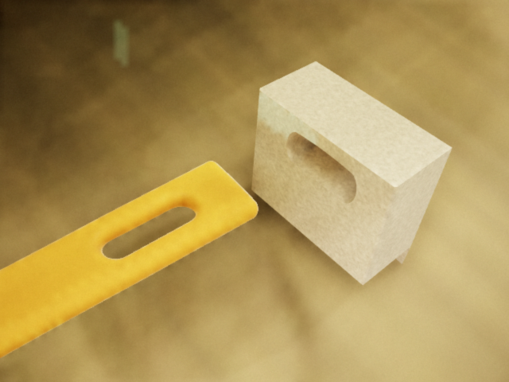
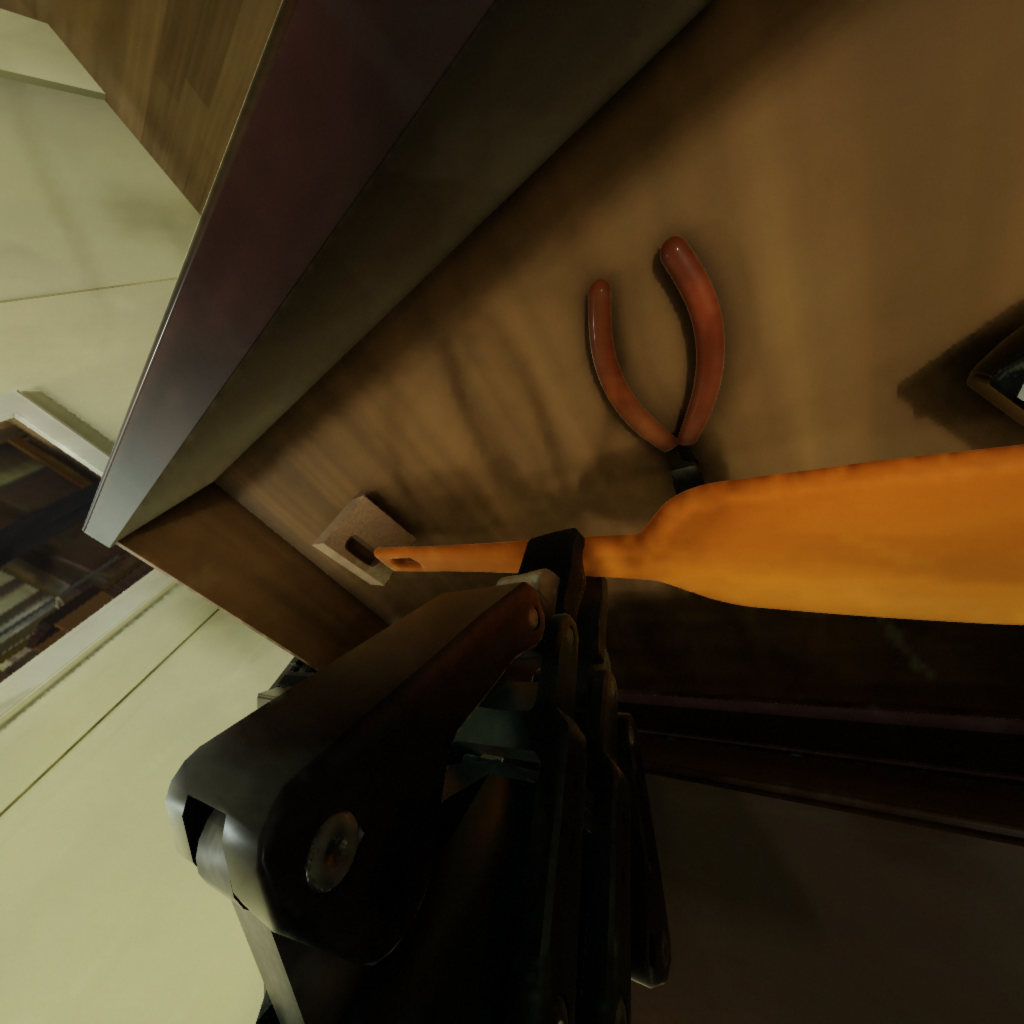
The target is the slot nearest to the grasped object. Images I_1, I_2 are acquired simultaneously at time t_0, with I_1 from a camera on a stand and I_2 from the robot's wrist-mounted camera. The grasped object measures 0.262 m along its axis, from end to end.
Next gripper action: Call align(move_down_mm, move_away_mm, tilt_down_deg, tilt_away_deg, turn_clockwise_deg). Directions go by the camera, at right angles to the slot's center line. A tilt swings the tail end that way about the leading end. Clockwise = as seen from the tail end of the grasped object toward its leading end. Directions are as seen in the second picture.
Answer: align(-6.7, -4.1, -1, -4, 0)
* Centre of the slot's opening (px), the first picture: (320, 166)
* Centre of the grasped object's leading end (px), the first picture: (236, 184)
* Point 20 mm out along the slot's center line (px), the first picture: (270, 196)
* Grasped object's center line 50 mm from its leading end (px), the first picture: (67, 273)
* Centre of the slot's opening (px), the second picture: (363, 551)
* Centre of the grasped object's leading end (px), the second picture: (385, 559)
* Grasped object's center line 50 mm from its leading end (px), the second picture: (429, 560)
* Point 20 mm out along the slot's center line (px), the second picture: (375, 550)
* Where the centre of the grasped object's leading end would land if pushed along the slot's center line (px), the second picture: (369, 560)
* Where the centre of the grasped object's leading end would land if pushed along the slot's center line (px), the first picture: (303, 146)
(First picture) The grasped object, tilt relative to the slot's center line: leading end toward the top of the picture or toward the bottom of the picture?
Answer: Down
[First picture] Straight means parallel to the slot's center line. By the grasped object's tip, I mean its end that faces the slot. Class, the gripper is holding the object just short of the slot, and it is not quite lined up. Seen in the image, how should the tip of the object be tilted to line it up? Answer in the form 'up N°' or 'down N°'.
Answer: up 2°
